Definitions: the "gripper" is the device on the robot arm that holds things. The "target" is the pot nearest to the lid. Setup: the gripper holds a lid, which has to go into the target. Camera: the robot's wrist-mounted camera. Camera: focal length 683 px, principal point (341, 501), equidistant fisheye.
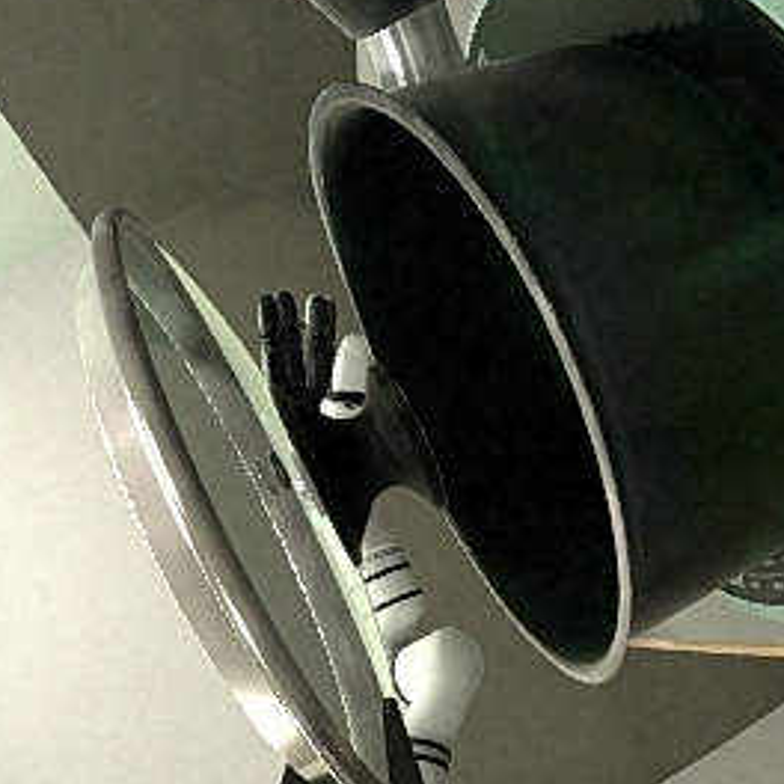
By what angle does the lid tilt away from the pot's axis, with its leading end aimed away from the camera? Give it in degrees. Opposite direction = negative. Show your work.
If it were straight, the lid would be seen about 80° from end-on
It's seen about 83° from end-on
Its back end leans 83 - 80 = 3° further from the camera, so its leading end points nearer to the camera
So: -3
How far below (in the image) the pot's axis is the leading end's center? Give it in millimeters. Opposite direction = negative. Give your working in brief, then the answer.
Leading end at (418, 431), pot at (448, 397)
Gap along the axis ≈ 11.8 mm
Pushed straight in, it lands at (453, 415)
Its miss has a component of 19.2 px toward the bottom of the picture
Scale that way ≈ 3.33 px/mm
Offset = 19.2 / 3.33 = 5.8 mm
So: 5.8
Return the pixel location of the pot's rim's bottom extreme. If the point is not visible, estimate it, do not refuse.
(556, 657)
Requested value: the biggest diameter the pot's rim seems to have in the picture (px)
611 px
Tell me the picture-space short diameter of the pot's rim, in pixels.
166 px
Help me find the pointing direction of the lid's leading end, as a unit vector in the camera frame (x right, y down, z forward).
[0.90, -0.43, -0.02]
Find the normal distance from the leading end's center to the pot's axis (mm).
6.7 mm
